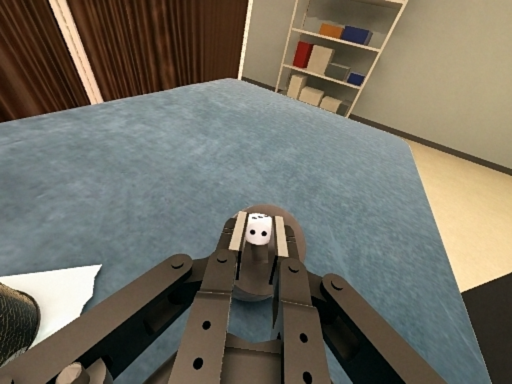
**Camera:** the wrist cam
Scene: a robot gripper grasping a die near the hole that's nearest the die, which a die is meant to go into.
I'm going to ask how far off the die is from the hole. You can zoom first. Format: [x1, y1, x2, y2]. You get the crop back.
[180, 170, 320, 310]
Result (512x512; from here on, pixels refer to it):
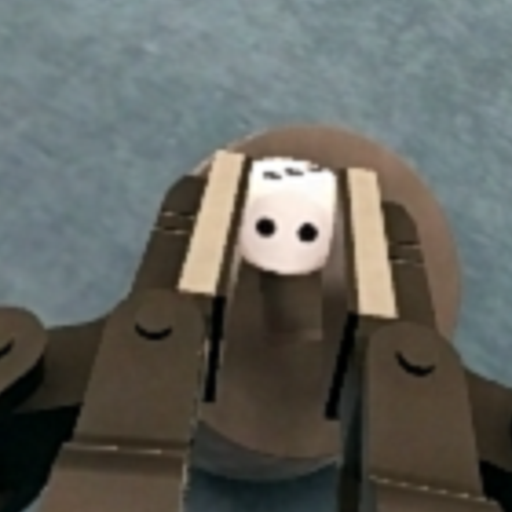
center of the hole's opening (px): (312, 287)
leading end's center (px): (288, 199)
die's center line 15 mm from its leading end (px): (286, 227)
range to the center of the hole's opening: 15.5 cm
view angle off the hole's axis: 18°
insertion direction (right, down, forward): [-0.21, 0.13, 0.97]

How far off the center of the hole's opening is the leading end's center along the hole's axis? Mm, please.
Hard to tell at this size: probably 6 to 23 mm. A closer look would settle it.
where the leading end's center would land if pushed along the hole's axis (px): (275, 197)
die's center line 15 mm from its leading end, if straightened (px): (307, 202)

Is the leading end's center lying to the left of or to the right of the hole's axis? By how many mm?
left, 8.2 mm

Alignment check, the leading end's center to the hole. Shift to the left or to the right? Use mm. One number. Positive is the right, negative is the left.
+8.2

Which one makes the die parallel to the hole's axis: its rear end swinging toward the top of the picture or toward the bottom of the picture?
up

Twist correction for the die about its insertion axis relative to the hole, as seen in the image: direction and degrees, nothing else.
counterclockwise 11°

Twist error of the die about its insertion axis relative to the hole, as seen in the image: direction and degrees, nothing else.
clockwise 11°

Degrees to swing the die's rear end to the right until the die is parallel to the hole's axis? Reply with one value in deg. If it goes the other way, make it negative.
+14

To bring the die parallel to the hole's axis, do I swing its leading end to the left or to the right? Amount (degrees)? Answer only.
left, 14°

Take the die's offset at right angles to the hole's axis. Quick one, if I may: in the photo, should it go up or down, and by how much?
Down, 19.4 mm

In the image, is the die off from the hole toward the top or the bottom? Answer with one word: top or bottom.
top
